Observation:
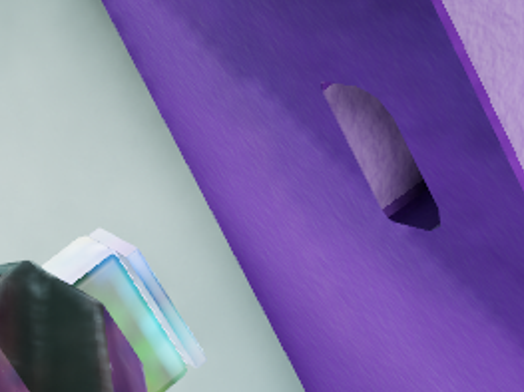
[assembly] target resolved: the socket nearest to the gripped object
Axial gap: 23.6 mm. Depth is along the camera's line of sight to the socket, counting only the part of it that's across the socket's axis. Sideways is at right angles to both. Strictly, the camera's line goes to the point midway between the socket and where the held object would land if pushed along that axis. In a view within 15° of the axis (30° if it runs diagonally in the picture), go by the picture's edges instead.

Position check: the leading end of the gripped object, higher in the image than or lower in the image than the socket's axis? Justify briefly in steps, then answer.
Leading end at (154, 292), socket at (383, 157)
Gap along the axis ≈ 23.6 mm
Pushed straight in, it lands at (373, 136)
Its miss has a component of 23.3 px up in the image
Scale that way ≈ 11.87 px/mm
Offset = 23.3 / 11.87 = 2.0 mm
So: Higher
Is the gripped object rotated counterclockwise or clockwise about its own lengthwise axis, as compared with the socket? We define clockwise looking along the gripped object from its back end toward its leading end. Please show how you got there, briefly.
Across its leading end, its midline runs from (116, 232) to (191, 351)
Matched to the socket, that would run from (114, 231) to (192, 352)
So it's rolled about 3° clockwise
So: Clockwise
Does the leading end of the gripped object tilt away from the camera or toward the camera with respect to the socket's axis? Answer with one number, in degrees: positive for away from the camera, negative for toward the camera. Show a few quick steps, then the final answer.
If it were straight, the gripped object would be seen about 73° from end-on
It's seen about 79° from end-on
Its back end leans 79 - 73 = 6° away from the camera, so its leading end points toward the camera
So: -6
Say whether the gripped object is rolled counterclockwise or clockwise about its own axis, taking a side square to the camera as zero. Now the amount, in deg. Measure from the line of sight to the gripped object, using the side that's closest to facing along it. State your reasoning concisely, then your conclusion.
Across its leading end, its midline runs from (116, 232) to (191, 351)
Square to the camera, that would run from (106, 231) to (201, 353)
So it's rolled about 25° clockwise
So: Clockwise, 25 degrees
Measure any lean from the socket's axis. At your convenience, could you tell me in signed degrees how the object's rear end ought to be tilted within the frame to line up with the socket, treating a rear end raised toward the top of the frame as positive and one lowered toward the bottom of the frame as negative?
+3°
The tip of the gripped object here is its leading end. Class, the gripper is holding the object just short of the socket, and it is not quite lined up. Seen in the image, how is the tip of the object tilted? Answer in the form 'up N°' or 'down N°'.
up 3°
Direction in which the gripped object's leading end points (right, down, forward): [0.76, -0.56, 0.32]
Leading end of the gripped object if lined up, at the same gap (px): (165, 314)
